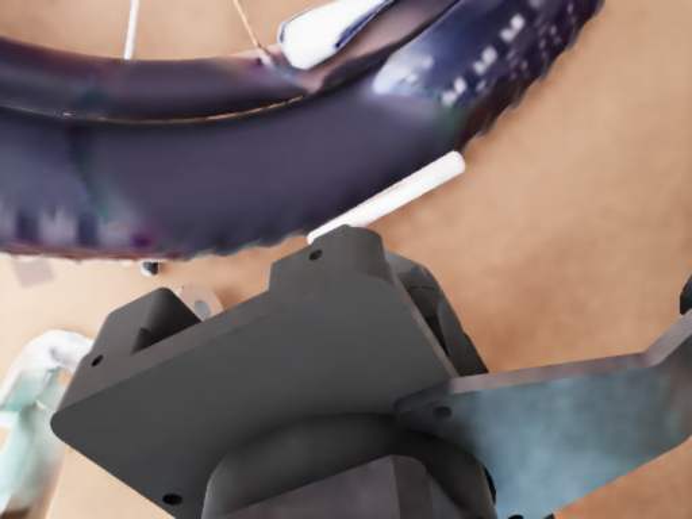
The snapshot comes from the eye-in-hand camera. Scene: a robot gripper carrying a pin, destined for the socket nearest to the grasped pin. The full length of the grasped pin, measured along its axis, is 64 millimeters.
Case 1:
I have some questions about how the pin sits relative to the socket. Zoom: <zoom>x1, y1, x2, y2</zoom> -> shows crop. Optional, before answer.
<zoom>170, 150, 430, 410</zoom>
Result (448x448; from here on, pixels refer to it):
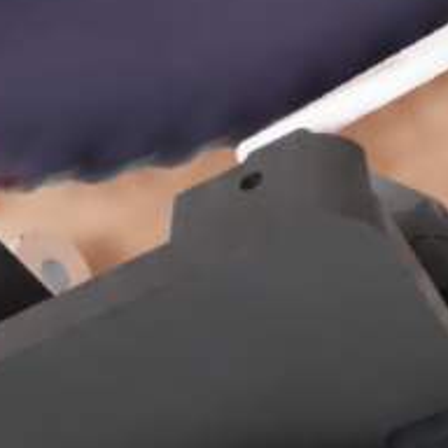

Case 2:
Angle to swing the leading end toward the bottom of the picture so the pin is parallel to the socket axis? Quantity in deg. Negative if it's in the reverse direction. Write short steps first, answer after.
Leading end at (245, 160)
50 mm back along its center line: (438, 52)
If it were straight, that would be at (438, 44)
The difference has a component of 7.0 px toward the bottom of the picture
At about 5.14 px/mm, that's 7.0 / 5.14 = 1.4 mm
Its rear end leans asin(1.4 / 50) = 2° that way, so its leading end points toward the top of the picture
Answer: 2

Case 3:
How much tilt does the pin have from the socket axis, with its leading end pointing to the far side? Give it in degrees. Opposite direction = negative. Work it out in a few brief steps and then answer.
If it were straight, the pin would be seen about 62° from end-on
It's seen about 59° from end-on
Its rear end leans 62 - 59 = 3° to the near side, so its leading end points to the far side
Answer: 3

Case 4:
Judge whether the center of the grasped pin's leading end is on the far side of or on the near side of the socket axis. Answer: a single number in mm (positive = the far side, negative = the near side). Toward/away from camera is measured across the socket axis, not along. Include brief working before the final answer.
Leading end at (245, 160), socket at (55, 275)
Gap along the axis ≈ 65.7 mm
Pushed straight in, it lands at (48, 279)
Its miss has a component of 8.4 px to the near side
Scale that way ≈ 2.75 px/mm
Offset = 8.4 / 2.75 = 3.1 mm
Answer: -3.1
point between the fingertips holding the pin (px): (280, 146)
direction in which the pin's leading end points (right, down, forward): [-0.78, 0.40, 0.48]
